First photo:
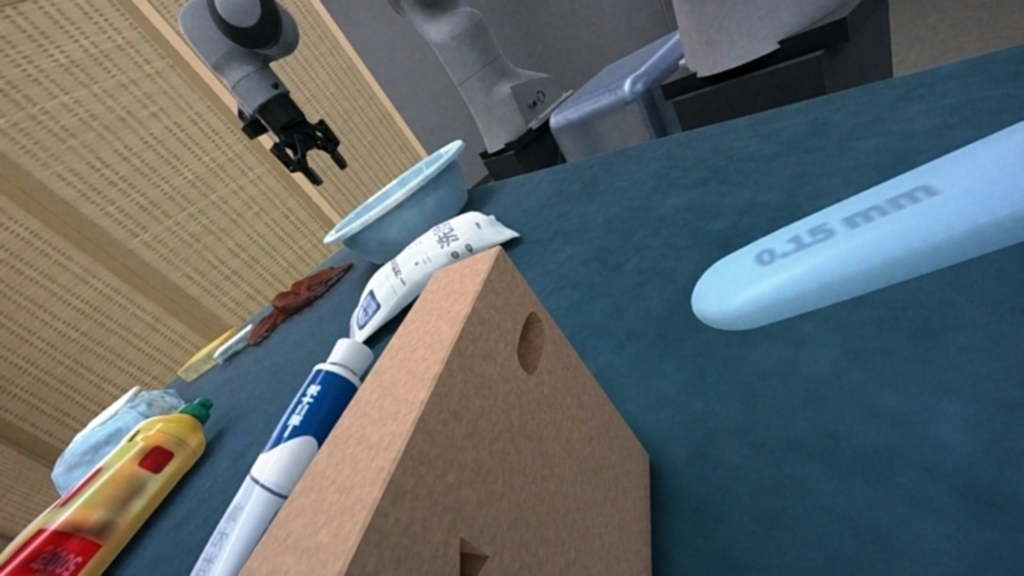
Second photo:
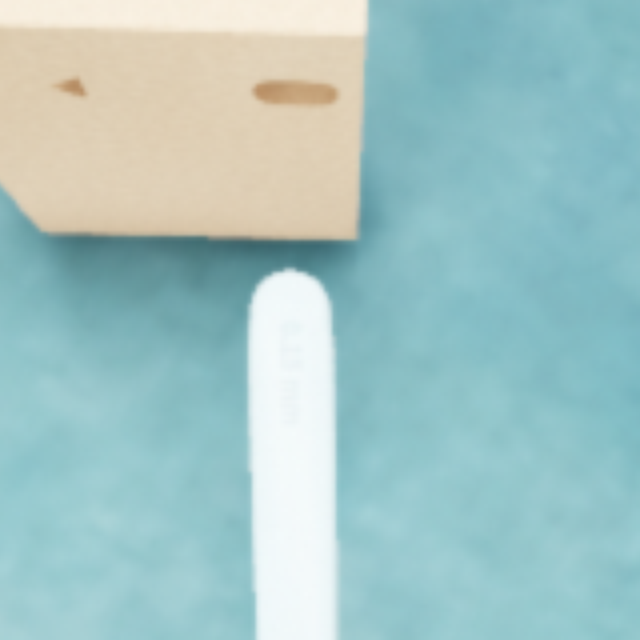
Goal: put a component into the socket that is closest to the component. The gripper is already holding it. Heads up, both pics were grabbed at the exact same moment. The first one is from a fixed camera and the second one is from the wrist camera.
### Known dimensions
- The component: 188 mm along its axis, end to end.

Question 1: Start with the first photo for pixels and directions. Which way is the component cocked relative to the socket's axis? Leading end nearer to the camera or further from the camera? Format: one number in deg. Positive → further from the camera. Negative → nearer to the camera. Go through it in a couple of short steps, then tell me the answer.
If it were straight, the component would be seen about 83° from end-on
It's seen about 77° from end-on
Its back end leans 83 - 77 = 6° nearer to the camera, so its leading end points further from the camera
Final answer: +6
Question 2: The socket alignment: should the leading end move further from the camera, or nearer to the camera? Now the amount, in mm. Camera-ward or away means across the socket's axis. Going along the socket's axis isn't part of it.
0.0 mm
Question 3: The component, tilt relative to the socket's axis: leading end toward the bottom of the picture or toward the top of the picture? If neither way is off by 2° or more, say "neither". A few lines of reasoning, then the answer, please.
Leading end at (692, 308)
30 mm back along its center line: (927, 222)
If it were straight, that would be at (935, 255)
The difference has a component of 33.4 px toward the top of the picture
At about 7.87 px/mm, that's 33.4 / 7.87 = 4.2 mm
Its back end leans asin(4.2 / 30) = 8° that way, so its leading end points toward the bottom of the picture
Final answer: down
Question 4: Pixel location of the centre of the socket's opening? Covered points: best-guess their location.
(532, 341)
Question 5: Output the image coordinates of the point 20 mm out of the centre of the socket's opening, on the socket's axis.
(618, 322)
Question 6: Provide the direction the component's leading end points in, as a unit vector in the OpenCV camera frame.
[-0.71, 0.40, 0.58]
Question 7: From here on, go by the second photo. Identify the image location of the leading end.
(290, 272)
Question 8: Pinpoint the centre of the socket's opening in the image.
(296, 93)
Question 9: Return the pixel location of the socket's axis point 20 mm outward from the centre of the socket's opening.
(294, 200)
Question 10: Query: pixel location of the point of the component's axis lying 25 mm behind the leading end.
(289, 399)
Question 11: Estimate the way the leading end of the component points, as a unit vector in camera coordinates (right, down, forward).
[-0.01, -0.98, 0.19]
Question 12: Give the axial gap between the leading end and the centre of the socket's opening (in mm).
33.4
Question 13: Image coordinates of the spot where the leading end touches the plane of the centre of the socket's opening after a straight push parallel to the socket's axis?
(294, 94)
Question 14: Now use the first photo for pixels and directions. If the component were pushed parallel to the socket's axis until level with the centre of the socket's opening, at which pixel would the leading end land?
(532, 344)
